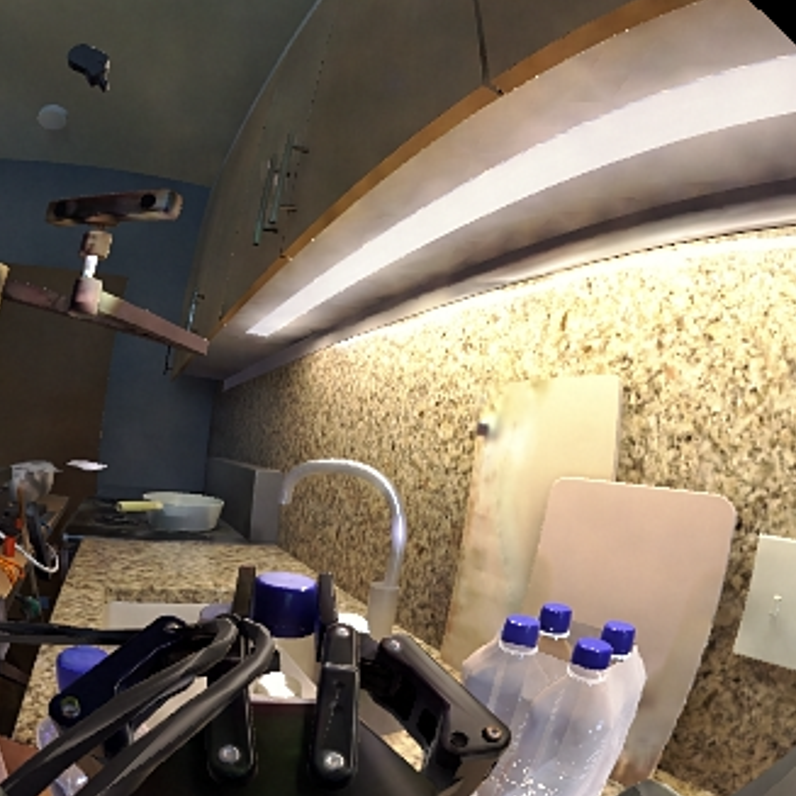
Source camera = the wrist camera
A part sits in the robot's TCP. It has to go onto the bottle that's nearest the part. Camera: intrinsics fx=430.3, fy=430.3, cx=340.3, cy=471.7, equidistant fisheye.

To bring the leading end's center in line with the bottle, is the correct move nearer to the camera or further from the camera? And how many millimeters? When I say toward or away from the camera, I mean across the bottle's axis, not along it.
Can't tell exactly from this view: probably between 9.0 mm further and 20.0 mm further. I'd look again from closer, or from another side.
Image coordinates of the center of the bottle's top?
[278, 684]
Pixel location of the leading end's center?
[282, 626]
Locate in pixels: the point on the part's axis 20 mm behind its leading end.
[286, 583]
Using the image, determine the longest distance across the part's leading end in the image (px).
67 px
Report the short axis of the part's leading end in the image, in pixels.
24 px
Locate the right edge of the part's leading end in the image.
[316, 629]
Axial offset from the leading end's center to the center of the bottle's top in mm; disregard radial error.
37.1 mm
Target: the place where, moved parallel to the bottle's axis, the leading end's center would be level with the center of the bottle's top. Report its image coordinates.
[277, 696]
